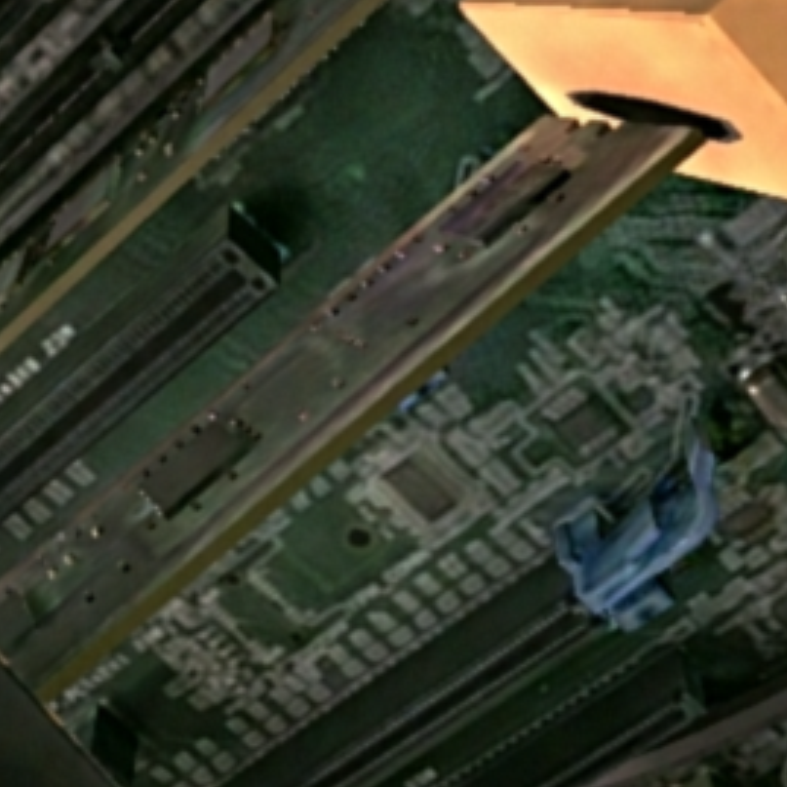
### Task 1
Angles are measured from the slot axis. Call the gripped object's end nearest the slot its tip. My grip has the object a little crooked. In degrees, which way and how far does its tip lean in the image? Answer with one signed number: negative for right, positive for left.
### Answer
-5°
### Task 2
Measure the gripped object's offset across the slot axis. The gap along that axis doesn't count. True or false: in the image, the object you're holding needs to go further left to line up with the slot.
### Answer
False
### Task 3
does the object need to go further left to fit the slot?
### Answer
no
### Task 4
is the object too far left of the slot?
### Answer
yes
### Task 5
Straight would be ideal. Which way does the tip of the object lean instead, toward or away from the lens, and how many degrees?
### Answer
Away from the lens, 6°
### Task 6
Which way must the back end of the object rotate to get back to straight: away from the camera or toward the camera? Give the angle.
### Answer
Away from the camera, 6°
